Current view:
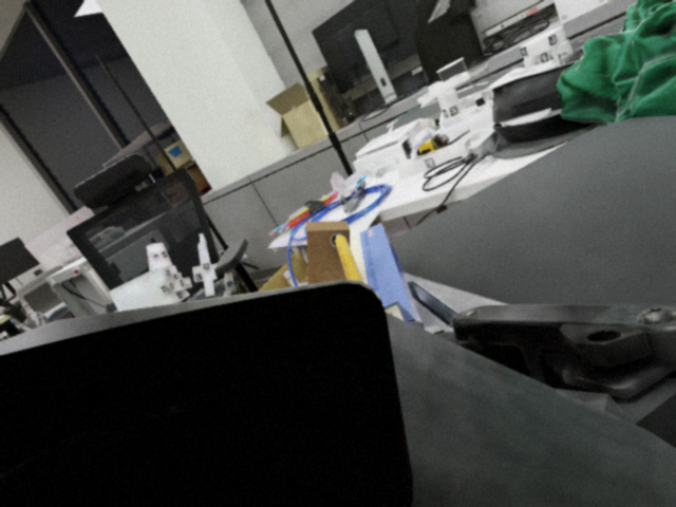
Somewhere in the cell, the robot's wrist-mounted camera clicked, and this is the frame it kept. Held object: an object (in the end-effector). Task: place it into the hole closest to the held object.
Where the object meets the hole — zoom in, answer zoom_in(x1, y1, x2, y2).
zoom_in(270, 170, 380, 280)
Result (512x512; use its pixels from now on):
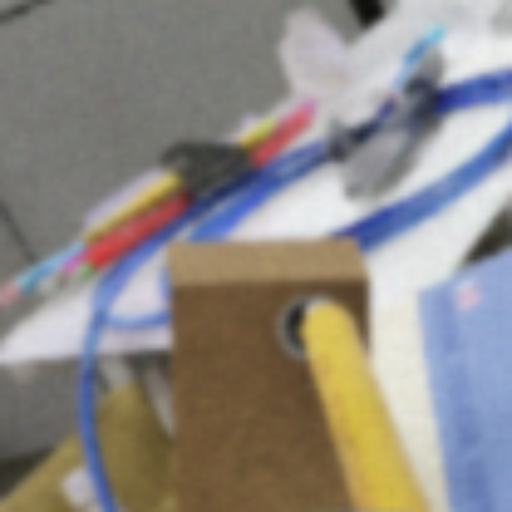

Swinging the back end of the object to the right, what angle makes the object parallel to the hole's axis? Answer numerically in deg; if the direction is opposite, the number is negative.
-1

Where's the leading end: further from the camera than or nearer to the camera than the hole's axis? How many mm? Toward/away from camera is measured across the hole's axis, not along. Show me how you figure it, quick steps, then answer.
Leading end at (321, 310), hole at (312, 327)
Gap along the axis ≈ 3.2 mm
Pushed straight in, it lands at (319, 305)
Its miss has a component of 19.5 px nearer to the camera
Scale that way ≈ 6.3 px/mm
Offset = 19.5 / 6.3 = 3.1 mm
=> Nearer, 3.1 mm

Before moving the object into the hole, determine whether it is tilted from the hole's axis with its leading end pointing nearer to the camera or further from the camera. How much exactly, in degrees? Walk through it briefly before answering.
Leading end at (321, 310)
50 mm back along its center line: (353, 402)
If it were straight, that would be at (351, 413)
The difference has a component of 9.6 px nearer to the camera
At about 7.42 px/mm, that's 9.6 / 7.42 = 1.3 mm
Its back end leans asin(1.3 / 50) = 1° that way, so its leading end points further from the camera
=> Further, 1 deg

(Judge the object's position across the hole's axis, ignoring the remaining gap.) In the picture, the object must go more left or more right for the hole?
More left

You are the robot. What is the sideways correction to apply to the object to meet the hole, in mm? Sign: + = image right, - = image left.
-2.0 mm
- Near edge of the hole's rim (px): (304, 301)
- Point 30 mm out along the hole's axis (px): (327, 385)
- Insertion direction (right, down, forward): [-0.07, -0.30, 0.95]
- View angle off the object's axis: 14 deg
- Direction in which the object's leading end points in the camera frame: [-0.08, -0.27, 0.96]
